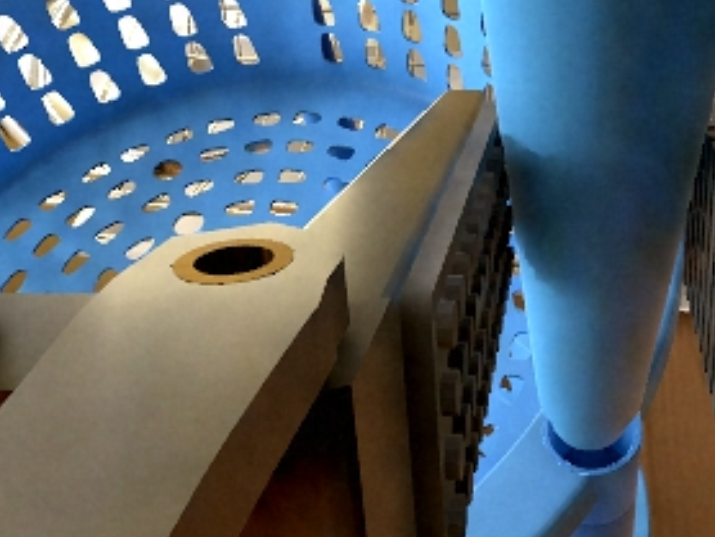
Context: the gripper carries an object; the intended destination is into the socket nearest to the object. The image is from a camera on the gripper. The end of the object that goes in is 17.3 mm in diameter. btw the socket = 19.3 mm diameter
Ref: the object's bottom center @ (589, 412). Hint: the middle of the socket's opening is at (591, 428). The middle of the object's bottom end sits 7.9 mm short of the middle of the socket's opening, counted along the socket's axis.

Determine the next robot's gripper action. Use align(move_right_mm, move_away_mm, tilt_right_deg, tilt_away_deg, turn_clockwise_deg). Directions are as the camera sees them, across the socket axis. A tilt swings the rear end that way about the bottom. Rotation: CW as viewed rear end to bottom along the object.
align(0.4, 0.1, -1, 13, 0)
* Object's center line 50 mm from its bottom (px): (593, 332)
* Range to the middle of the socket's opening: 21.0 cm
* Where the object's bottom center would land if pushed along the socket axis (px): (589, 429)
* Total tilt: 13 degrees
